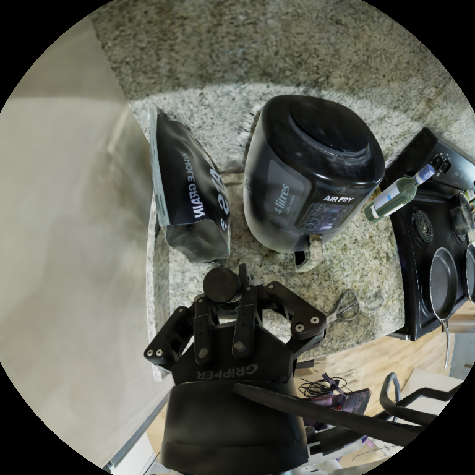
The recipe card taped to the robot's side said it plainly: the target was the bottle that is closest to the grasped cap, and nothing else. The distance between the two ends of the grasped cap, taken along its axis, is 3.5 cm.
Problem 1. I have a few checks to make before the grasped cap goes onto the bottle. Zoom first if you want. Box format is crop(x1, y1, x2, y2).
crop(160, 230, 260, 330)
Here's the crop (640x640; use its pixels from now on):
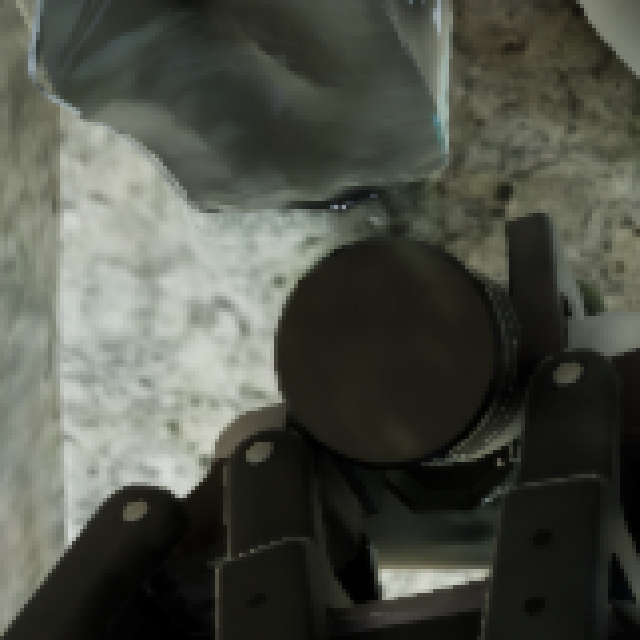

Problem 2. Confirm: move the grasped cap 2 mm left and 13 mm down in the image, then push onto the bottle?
No. Tilt the grasped cap's tail end 10.3 degrees right, pivoting on its leading end. Then make that move, and push it straight on.
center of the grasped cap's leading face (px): [448, 365]
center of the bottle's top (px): [438, 442]
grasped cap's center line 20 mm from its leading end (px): [414, 358]
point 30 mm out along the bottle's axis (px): [425, 452]

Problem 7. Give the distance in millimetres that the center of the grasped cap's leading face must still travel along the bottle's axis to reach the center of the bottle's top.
Hard to tell from nearly end-on: probably 7 to 28 mm. A side view would settle it.
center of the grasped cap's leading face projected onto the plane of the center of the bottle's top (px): [453, 366]
